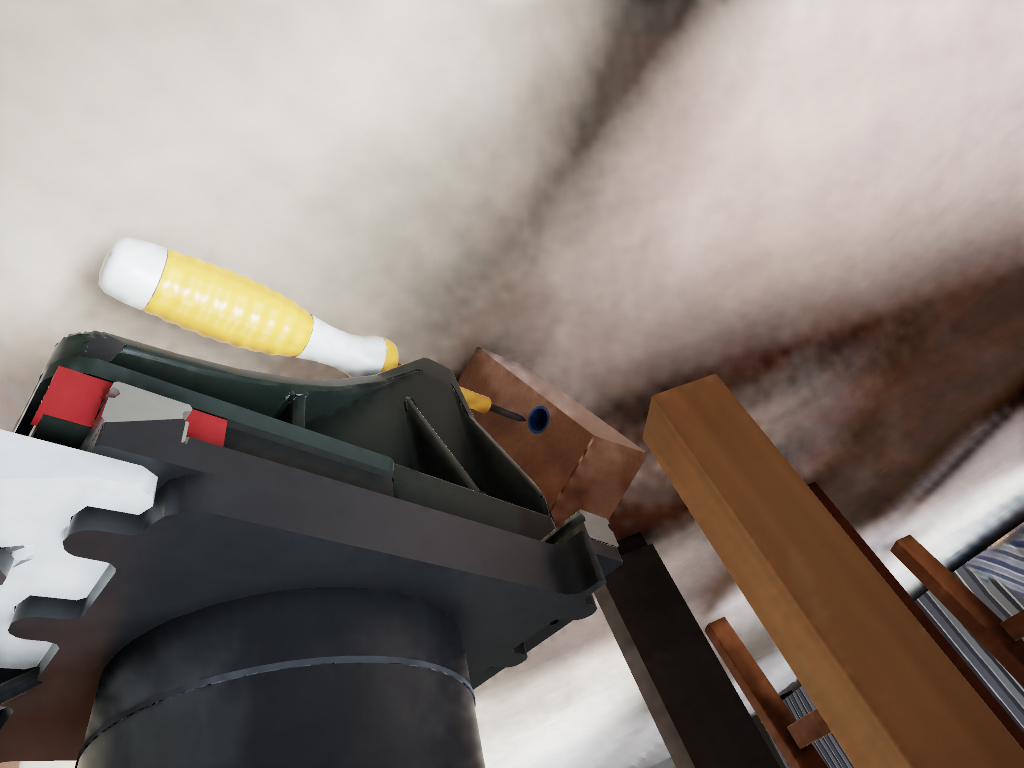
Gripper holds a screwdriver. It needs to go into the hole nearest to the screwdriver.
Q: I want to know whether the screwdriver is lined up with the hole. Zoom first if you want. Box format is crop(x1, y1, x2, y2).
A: crop(460, 360, 560, 460)
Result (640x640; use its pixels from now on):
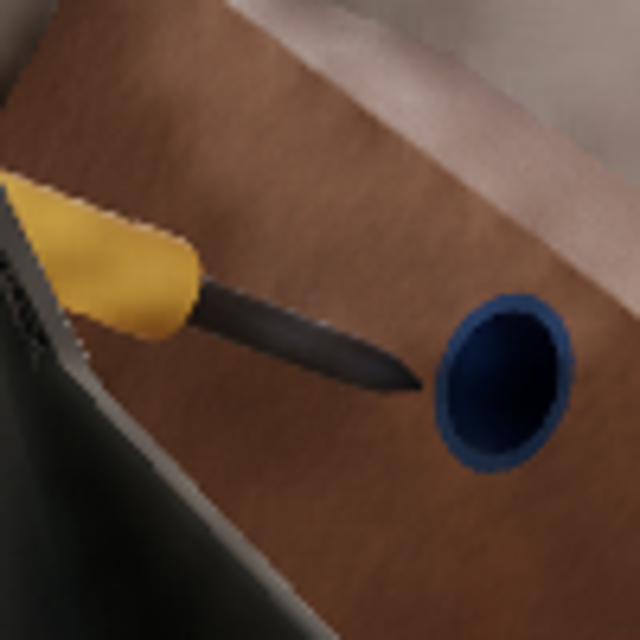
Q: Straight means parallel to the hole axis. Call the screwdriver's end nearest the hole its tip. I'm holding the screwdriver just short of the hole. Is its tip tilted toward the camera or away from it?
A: Toward the camera.
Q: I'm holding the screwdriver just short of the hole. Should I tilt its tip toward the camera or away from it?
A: Away from the camera.
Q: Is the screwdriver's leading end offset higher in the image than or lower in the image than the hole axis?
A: lower
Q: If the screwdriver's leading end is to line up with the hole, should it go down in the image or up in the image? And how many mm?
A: up, 2 mm
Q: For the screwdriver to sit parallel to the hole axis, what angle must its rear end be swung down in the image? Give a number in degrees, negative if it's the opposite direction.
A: 2
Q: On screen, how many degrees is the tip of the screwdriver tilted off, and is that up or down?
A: 2°, down
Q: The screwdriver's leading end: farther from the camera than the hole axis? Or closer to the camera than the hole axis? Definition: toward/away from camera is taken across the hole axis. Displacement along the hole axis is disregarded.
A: farther
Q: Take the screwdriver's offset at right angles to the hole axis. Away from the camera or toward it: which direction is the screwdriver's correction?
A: Toward the camera.
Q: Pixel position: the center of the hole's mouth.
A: (502, 382)
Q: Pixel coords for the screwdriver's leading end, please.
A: (419, 386)
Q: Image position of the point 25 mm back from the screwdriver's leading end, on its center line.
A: (111, 269)
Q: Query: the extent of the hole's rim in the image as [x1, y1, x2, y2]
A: [446, 309, 559, 455]
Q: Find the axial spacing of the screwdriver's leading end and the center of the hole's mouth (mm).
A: 5 mm
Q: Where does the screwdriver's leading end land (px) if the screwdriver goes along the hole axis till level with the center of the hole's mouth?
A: (470, 403)
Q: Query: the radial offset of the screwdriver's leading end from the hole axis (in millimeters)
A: 3 mm
